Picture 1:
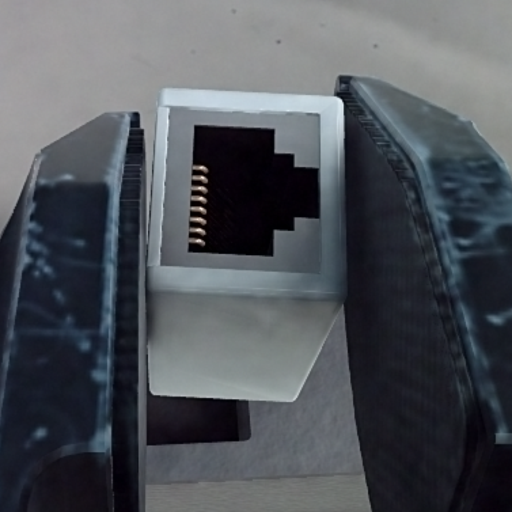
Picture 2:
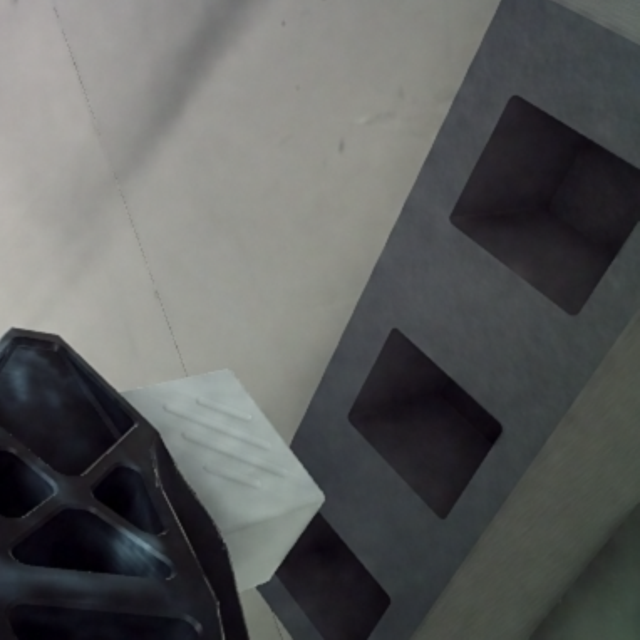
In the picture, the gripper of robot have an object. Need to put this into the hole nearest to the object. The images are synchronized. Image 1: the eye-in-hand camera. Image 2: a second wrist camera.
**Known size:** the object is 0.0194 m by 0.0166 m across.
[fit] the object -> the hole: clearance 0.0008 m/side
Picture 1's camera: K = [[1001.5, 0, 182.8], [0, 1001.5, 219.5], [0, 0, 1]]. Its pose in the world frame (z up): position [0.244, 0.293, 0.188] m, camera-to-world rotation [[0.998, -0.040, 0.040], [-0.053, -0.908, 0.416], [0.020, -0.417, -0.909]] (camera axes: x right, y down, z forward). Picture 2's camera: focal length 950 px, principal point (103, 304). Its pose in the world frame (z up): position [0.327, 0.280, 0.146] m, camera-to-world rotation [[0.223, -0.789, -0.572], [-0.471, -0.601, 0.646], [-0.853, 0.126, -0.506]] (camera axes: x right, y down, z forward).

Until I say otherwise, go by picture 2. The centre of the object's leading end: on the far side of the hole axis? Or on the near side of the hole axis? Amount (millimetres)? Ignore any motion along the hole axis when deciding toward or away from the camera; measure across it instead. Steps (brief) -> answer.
Picture 2: leading end at (250, 473), hole at (418, 422)
Picture 1: leading end at (225, 318), hole at (185, 373)
Let g be the gap along the axis, d the offset away from picture 2's camera, and s the offset downward in picture 2
s ≈ 0.6 mm
In picture 2 it looks 19.6 mm out along the axis: 0.68 g + 0.73 d = 19.6
In picture 1 it looks 4.2 mm across the axis (right is positive): -0.89 d - 0.46 s = 4.2
Solving: g = 34.2 mm, d = -5.0 mm
Answer: Near side, 5.0 mm

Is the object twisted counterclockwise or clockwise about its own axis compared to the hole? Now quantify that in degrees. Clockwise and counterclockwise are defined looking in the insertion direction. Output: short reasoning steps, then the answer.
Across its leading end, its midline runs from (207, 411) to (298, 542)
Matched to the hole, that would run from (204, 417) to (302, 536)
So it's rolled about 6° clockwise
Answer: Clockwise, 6°
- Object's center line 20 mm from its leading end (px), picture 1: (237, 253)
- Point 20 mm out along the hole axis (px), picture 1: (188, 330)
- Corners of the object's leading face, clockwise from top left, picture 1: (158, 237), (296, 245), (296, 404), (149, 396)
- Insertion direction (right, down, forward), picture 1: [-0.02, 0.42, 0.91]
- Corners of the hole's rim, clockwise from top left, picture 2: (393, 325), (504, 427), (443, 522), (346, 418)
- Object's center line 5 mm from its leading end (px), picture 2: (216, 483)
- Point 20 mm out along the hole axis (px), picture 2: (311, 452)
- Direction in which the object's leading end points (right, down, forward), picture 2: [0.85, -0.13, 0.51]
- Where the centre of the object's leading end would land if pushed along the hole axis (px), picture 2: (446, 419)
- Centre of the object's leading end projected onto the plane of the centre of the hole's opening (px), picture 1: (211, 393)
